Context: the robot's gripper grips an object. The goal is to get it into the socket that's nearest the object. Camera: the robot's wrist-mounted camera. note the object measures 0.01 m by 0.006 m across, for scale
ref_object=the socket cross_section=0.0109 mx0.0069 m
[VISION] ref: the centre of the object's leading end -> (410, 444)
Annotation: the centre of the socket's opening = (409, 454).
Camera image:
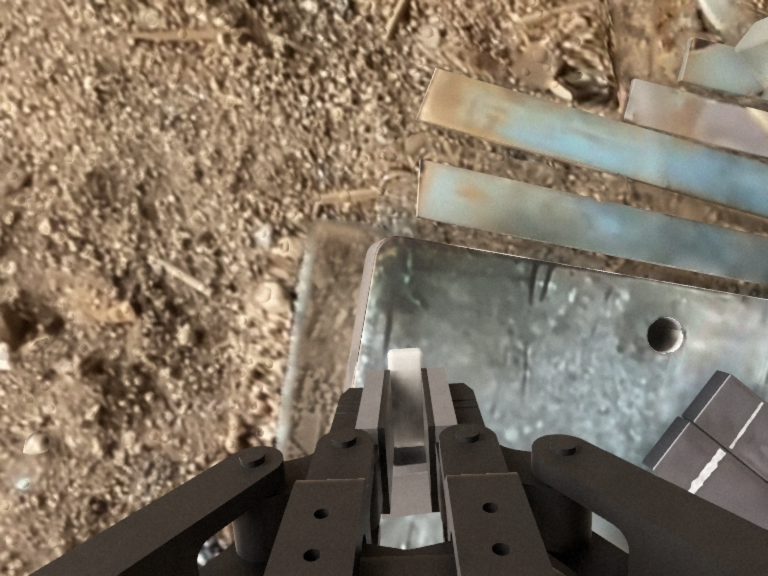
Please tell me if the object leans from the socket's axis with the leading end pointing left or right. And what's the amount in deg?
0°

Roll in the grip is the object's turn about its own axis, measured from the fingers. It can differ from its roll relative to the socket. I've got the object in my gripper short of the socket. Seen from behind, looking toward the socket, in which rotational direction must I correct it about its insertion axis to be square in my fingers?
Clockwise

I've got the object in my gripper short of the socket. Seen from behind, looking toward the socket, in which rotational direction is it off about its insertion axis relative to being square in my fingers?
Counter-clockwise

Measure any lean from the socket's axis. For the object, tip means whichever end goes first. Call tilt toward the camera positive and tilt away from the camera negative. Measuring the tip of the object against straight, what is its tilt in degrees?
+27°

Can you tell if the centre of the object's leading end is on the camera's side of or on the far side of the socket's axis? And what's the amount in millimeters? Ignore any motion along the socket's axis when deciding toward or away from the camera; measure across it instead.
camera's side, 2.6 mm

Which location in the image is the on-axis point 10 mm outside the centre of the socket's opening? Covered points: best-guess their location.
(408, 431)

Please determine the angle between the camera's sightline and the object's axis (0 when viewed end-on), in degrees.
69°

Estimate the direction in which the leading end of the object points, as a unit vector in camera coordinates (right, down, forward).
[0.06, 0.99, 0.10]

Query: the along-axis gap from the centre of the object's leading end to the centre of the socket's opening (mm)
7.6 mm

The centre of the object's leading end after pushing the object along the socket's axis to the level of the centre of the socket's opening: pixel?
(411, 461)
